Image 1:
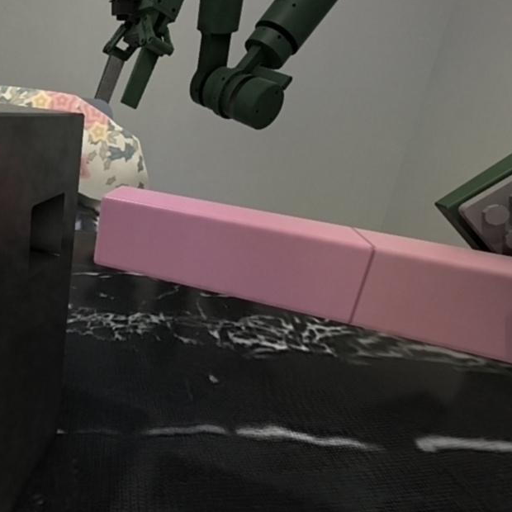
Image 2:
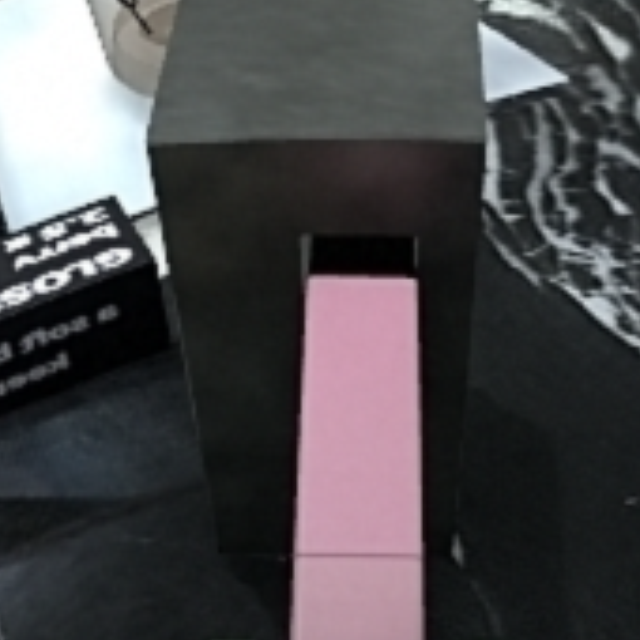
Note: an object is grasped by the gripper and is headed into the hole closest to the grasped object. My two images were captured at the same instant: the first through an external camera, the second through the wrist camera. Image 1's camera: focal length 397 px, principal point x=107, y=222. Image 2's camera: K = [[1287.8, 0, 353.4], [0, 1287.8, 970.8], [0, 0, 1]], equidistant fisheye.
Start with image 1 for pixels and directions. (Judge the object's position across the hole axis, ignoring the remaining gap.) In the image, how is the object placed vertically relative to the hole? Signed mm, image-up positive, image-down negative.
+4.7 mm
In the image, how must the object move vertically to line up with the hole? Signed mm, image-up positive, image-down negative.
-4.7 mm
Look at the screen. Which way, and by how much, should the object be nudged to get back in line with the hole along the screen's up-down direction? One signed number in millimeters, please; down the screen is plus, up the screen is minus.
+4.7 mm
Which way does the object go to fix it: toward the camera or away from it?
Away from the camera, 1.0 mm.
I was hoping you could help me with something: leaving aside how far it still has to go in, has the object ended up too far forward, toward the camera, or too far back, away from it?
forward
